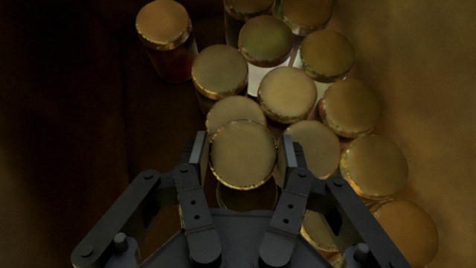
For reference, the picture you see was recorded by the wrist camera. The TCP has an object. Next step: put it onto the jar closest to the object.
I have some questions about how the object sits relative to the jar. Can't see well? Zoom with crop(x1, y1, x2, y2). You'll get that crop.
crop(140, 58, 350, 268)
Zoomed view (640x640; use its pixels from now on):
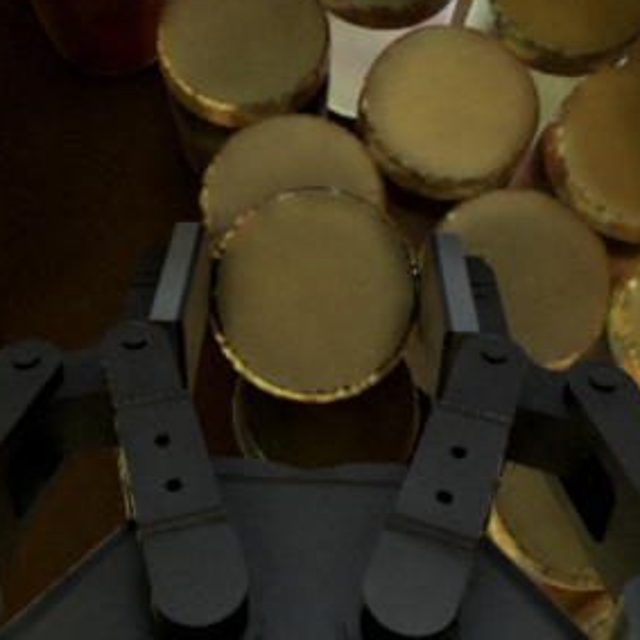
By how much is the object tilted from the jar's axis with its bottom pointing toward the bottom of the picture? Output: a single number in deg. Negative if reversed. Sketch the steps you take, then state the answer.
Bottom at (314, 294)
10 mm back along its center line: (314, 290)
If it were straight, that would be at (315, 284)
The difference has a component of 6.6 px toward the bottom of the picture
At about 4.21 px/mm, that's 6.6 / 4.21 = 1.6 mm
Its top leans asin(1.6 / 10) = 9° that way, so its bottom points toward the top of the picture
Answer: -9
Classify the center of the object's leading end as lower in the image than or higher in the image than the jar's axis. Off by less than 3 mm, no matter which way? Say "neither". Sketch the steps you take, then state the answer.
Bottom at (314, 294), jar at (328, 396)
Gap along the axis ≈ 14.3 mm
Pushed straight on, it lands at (313, 308)
Its miss has a component of 88.0 px toward the top of the picture
Scale that way ≈ 3.93 px/mm
Offset = 88.0 / 3.93 = 22.4 mm
Answer: Higher
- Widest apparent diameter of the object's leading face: 212 px
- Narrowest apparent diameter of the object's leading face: 210 px
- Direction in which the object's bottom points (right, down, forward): [0.01, 0.16, 0.99]
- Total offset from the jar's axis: 22.7 mm
